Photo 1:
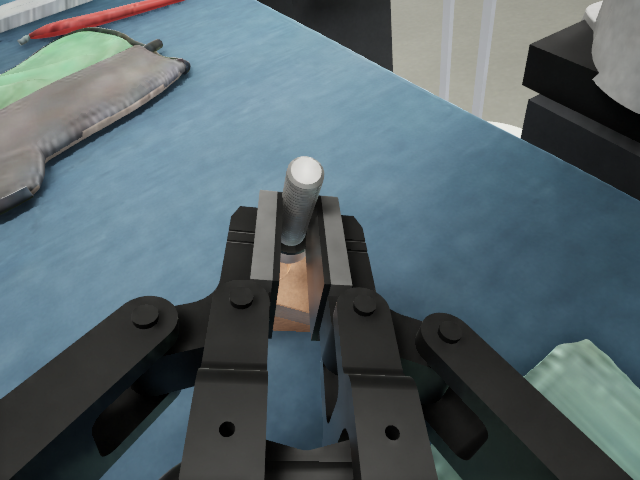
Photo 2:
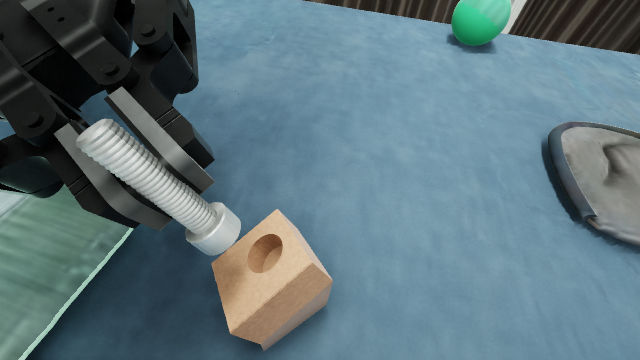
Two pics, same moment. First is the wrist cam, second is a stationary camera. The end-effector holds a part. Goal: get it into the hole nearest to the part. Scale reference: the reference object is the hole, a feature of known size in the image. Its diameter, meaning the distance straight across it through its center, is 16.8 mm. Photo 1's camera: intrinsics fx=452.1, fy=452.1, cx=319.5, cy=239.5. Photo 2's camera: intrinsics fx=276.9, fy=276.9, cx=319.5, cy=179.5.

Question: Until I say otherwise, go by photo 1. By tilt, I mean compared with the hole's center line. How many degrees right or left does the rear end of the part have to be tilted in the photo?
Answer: 3° right.
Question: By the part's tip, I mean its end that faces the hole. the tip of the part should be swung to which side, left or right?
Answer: left
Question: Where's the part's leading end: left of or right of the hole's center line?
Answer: Right
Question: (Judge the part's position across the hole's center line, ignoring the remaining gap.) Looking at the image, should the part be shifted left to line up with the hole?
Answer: Yes
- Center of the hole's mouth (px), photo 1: [270, 260]
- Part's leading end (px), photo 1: [287, 243]
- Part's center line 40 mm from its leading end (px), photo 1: [301, 188]
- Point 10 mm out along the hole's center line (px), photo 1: [273, 251]
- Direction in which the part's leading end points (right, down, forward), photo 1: [-0.16, 0.38, 0.91]
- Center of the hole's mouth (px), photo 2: [264, 252]
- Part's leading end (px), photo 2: [223, 235]
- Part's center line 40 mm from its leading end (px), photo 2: [126, 157]
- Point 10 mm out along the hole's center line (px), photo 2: [249, 241]
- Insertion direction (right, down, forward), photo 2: [0.43, 0.60, 0.68]
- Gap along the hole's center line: 20.8 mm
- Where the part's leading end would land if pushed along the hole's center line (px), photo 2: [257, 259]
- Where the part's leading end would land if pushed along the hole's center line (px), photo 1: [279, 262]
